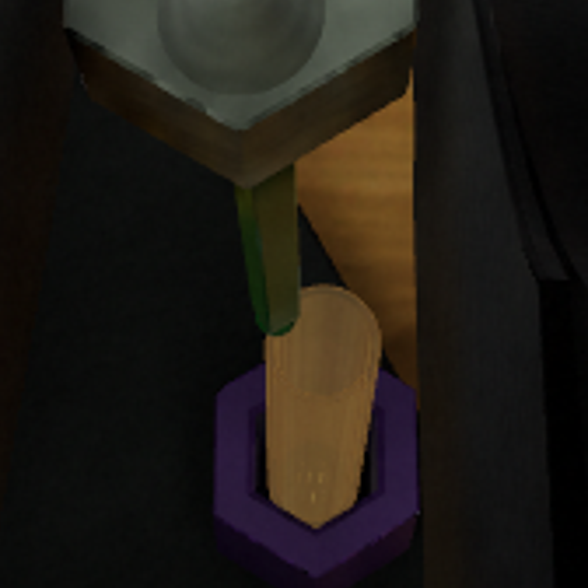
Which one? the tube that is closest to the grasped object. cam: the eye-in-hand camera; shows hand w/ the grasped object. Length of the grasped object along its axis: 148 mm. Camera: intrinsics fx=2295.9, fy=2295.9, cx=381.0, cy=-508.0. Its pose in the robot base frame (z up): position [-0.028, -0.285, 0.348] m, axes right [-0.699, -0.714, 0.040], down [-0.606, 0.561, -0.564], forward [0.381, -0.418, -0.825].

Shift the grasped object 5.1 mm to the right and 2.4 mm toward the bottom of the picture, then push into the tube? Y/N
No. Tilt the grasped object's top 6 deg toward the top of the picture, pivoting on its leading end. Then make that move, and guide it straight in.

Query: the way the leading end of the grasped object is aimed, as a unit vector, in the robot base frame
[0.07, -0.09, -0.99]

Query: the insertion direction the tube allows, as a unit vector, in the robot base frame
[0.00, 0.00, -1.00]

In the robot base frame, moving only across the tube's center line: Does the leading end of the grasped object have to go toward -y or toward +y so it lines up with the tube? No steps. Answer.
-y

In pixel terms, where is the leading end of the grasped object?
(276,317)

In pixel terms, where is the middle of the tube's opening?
(323,343)

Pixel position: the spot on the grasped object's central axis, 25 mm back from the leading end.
(273,279)

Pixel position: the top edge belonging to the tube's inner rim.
(324,293)

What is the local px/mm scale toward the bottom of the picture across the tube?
9.5

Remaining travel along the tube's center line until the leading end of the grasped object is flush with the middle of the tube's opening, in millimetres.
Unclear from nearly end-on: probably 0 to 16 mm. A look from the side would help.

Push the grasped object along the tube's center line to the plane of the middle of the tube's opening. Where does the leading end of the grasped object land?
(276,320)
